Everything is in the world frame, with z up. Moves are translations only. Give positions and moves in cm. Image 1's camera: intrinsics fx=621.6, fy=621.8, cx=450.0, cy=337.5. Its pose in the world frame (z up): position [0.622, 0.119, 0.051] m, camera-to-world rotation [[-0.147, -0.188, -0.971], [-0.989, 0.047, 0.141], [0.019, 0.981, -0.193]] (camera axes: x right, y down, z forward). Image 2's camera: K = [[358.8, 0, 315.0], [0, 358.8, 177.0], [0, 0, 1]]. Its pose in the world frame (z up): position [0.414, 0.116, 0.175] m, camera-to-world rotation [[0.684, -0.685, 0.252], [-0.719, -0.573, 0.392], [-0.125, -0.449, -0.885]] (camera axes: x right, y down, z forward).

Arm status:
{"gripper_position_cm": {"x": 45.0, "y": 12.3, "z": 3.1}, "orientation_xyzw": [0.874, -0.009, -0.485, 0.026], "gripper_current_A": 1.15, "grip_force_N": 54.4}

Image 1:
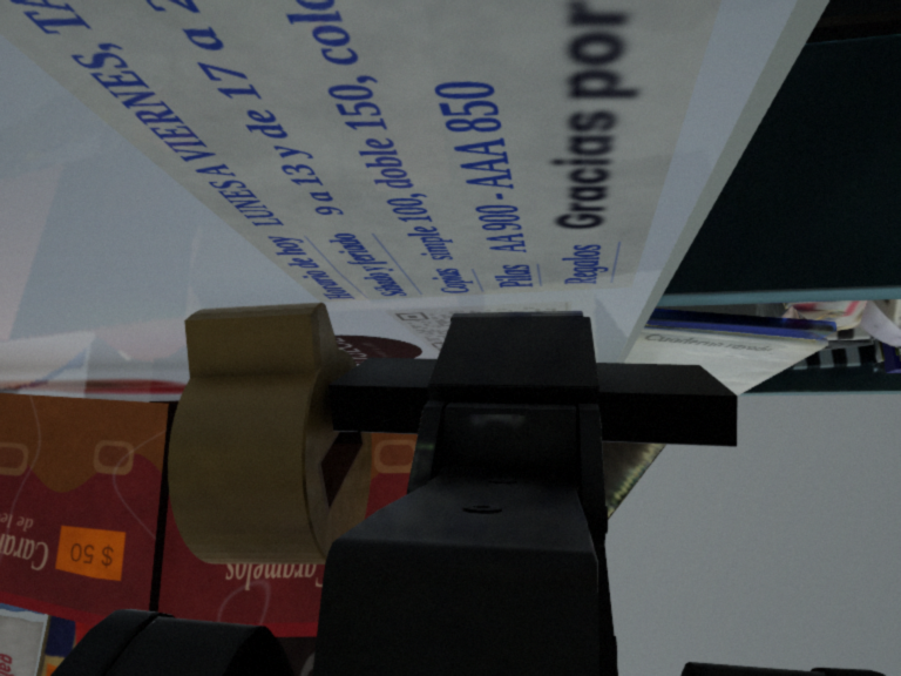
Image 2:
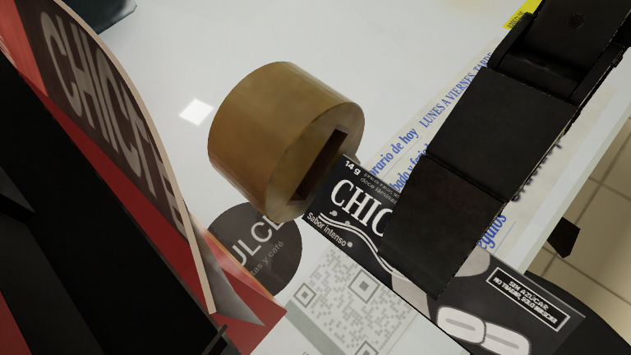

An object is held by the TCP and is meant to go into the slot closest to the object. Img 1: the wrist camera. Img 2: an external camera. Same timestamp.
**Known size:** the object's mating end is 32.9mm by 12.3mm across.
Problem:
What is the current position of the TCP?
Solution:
{"x": 45.0, "y": 12.3, "z": 3.1}
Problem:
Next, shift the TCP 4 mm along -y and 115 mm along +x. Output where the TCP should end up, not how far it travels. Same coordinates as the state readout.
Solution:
{"x": 56.5, "y": 11.9, "z": 3.1}
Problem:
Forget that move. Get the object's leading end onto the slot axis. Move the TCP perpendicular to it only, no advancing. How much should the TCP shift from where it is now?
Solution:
{"x": 0.0, "y": 0.0, "z": 1.7}
